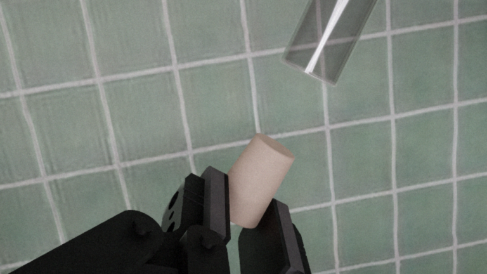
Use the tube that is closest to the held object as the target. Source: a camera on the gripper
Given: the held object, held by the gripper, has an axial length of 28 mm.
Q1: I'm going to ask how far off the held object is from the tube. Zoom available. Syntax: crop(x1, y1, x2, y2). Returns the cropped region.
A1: crop(150, 24, 400, 274)
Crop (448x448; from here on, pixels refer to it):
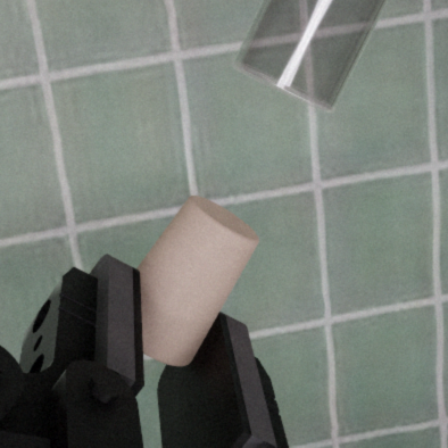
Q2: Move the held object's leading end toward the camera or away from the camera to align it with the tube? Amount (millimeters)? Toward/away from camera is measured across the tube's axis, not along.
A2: Hard to tell from this view: somewhere between 22.0 mm toward and 2.0 mm toward. A closer look or another angle would help.
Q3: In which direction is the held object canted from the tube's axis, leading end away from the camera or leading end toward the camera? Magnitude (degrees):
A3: 0°
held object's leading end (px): (225,217)
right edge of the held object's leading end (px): (261,239)
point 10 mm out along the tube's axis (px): (256,141)
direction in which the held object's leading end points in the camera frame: [0.52, -0.83, -0.21]
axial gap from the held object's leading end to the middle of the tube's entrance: 25.5 mm
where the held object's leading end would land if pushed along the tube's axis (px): (286,91)
